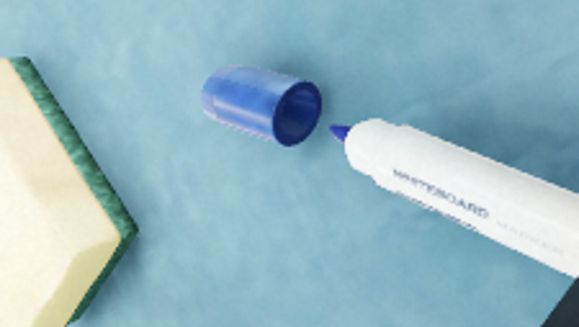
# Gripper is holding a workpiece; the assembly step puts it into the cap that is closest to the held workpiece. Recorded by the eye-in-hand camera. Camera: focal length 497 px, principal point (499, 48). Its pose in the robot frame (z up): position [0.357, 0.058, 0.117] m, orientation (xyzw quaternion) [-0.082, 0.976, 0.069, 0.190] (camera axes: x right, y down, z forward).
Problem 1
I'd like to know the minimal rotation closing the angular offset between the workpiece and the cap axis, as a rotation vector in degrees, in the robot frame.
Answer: [0, -3, 4]
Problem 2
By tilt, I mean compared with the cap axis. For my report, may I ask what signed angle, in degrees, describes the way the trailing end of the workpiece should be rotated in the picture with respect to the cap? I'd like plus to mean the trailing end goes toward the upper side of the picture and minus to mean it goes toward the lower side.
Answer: +5°
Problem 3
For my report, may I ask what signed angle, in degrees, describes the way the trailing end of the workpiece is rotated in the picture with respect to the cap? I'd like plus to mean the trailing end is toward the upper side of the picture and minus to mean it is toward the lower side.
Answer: -5°
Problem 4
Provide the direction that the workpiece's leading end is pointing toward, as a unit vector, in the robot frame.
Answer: [1.00, -0.08, -0.04]
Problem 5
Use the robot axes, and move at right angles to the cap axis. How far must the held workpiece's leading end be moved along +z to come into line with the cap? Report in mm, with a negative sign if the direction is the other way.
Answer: -7
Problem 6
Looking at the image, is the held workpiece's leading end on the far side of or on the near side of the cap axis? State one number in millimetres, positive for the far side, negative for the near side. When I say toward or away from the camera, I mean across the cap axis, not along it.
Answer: -7
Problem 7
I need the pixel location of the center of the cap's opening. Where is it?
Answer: (299, 113)
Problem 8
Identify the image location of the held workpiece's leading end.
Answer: (331, 128)
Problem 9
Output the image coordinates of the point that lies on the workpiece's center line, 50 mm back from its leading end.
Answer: (501, 202)
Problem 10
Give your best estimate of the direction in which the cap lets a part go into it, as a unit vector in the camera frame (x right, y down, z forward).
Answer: [-0.92, -0.19, 0.35]
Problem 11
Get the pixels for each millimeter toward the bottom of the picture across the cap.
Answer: 3.6
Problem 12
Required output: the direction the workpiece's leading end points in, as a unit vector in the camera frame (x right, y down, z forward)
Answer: [-0.88, -0.27, 0.39]
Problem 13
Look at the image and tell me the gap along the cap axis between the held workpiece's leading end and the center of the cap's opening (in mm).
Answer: 17 mm
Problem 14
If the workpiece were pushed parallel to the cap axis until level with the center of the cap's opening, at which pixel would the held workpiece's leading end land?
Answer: (280, 112)
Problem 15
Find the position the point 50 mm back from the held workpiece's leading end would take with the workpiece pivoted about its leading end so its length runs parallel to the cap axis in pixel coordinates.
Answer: (509, 181)
